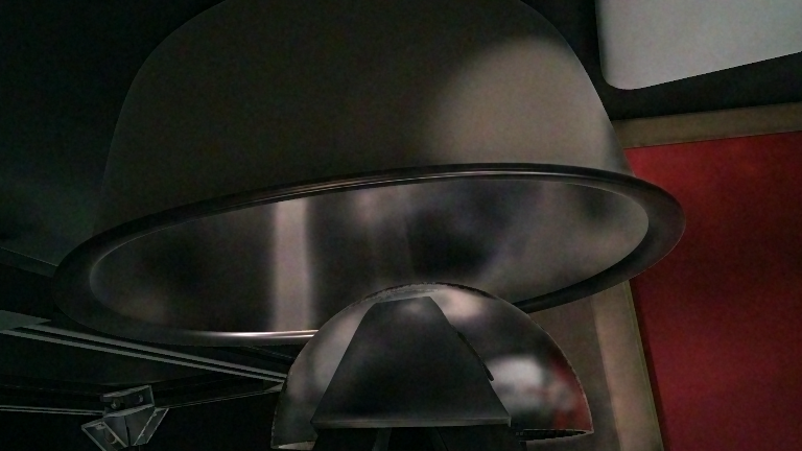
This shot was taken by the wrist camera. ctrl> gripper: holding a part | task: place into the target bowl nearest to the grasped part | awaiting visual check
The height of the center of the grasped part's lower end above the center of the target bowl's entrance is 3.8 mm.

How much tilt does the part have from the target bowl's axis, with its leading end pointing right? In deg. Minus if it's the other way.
4

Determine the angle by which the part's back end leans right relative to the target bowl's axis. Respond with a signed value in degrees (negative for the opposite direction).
-4

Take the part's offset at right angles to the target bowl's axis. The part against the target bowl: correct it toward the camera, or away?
away

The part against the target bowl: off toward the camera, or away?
toward the camera

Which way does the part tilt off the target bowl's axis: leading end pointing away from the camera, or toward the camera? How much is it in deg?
1° away

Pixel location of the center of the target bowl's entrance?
[378, 284]

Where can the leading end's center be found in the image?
[423, 291]

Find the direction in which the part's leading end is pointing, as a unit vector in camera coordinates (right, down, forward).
[-0.04, -0.95, 0.32]

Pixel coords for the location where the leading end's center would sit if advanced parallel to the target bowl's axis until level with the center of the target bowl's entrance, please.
[421, 273]
